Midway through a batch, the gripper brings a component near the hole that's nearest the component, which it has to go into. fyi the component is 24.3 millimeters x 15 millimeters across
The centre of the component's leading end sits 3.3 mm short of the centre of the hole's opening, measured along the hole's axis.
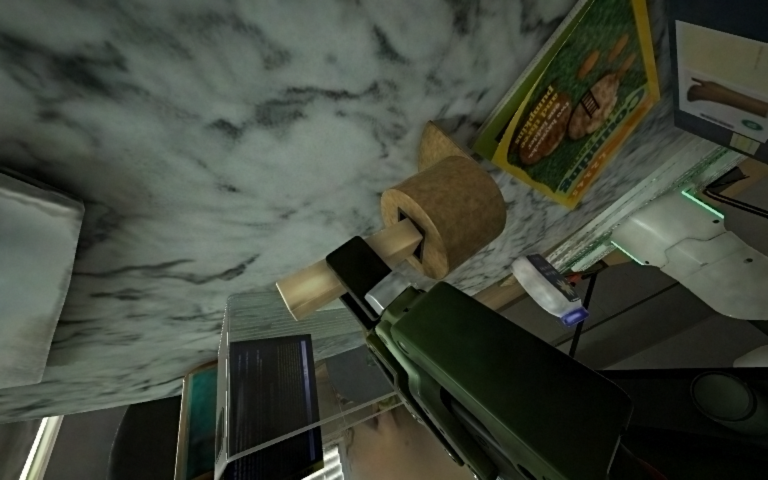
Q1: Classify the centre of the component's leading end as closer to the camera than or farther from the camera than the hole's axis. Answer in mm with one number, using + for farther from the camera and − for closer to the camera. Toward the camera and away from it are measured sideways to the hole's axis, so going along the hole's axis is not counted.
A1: -7.2

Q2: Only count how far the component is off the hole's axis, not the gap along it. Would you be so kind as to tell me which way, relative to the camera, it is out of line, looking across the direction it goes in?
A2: Toward the camera

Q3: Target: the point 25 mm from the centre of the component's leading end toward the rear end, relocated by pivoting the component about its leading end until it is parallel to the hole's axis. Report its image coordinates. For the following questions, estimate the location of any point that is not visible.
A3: (376, 259)

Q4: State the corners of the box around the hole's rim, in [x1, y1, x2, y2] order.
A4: [400, 211, 422, 259]

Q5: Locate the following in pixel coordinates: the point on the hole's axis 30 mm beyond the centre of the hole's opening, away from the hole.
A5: (371, 261)

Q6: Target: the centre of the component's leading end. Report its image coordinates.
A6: (410, 237)

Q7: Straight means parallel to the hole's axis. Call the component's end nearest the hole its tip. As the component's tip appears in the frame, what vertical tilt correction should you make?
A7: Tip tilted up

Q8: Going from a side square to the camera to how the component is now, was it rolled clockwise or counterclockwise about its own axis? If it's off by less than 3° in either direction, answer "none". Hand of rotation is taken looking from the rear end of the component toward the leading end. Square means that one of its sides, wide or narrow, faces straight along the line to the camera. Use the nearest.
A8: counterclockwise

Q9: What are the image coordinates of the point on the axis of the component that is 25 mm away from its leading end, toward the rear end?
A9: (375, 255)

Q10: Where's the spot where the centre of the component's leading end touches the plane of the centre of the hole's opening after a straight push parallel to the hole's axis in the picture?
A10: (414, 234)

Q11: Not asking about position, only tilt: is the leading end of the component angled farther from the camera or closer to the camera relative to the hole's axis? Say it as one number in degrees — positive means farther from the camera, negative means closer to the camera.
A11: 5.8

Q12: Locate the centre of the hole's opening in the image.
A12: (410, 236)

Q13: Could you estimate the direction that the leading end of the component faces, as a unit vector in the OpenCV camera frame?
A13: [0.82, -0.42, 0.39]

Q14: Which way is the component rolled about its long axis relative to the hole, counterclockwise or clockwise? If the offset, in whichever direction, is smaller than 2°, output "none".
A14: clockwise

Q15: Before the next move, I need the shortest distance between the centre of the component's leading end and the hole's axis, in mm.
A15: 7.2
